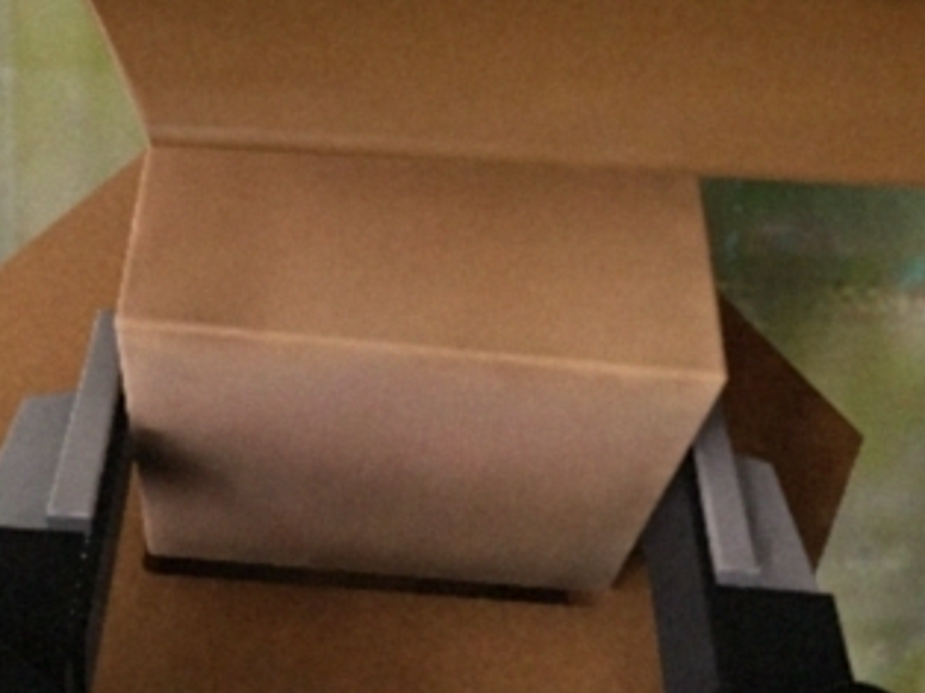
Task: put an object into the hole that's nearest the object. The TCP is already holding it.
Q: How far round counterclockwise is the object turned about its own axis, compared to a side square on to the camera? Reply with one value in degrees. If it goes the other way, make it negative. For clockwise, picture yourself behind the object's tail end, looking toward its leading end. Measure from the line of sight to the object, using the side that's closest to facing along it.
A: 9
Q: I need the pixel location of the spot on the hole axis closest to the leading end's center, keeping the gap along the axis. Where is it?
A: (388, 359)
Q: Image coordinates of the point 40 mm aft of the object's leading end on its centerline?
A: (421, 200)
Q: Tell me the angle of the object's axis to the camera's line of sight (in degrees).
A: 27 degrees
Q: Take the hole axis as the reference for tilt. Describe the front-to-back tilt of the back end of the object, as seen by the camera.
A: Leaning toward the camera
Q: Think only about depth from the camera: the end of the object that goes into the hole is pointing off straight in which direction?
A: Away from the camera
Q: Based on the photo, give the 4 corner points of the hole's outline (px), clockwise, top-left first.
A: (198, 237), (563, 265), (614, 608), (138, 580)
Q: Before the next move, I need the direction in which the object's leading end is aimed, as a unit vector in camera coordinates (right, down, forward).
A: [-0.11, 0.63, 0.77]
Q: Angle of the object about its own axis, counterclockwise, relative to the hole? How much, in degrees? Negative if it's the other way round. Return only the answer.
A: 0
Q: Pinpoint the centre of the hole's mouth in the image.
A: (381, 400)
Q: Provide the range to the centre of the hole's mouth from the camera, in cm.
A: 19.5 cm
